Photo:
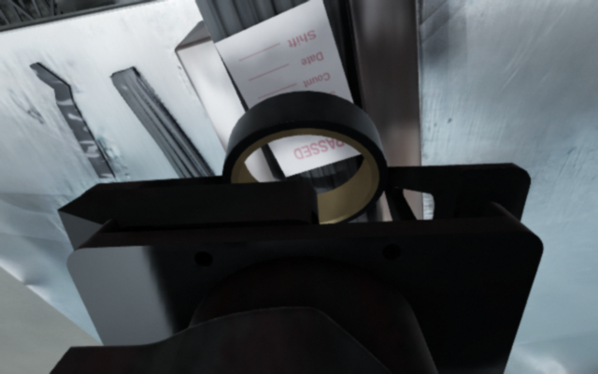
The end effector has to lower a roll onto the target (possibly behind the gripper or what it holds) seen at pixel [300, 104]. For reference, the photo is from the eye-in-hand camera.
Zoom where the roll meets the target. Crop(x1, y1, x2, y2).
crop(120, 0, 460, 340)
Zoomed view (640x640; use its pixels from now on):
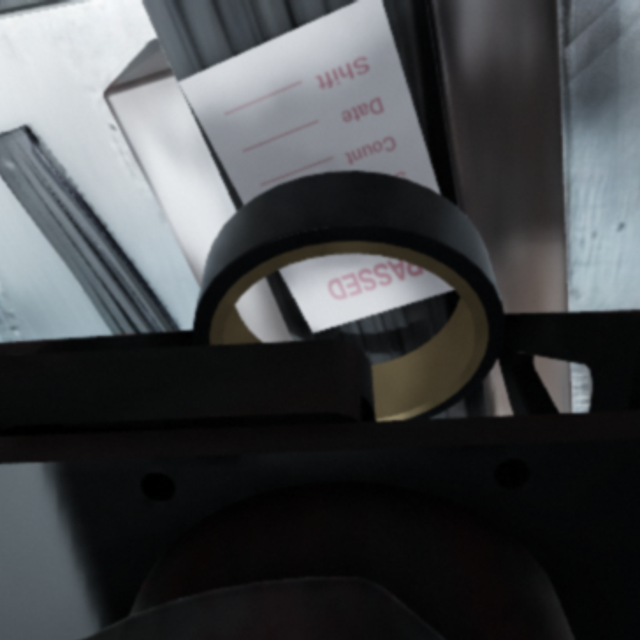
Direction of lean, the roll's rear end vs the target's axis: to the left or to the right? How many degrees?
right, 1°
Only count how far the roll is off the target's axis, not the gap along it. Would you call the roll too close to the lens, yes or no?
No
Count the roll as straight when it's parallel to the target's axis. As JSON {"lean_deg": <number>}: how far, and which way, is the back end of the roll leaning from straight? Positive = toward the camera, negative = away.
{"lean_deg": -9}
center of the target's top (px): (339, 196)
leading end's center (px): (347, 295)
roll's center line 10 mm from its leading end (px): (347, 319)
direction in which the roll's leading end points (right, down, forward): [-0.01, -0.75, 0.66]
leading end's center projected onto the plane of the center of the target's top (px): (346, 263)
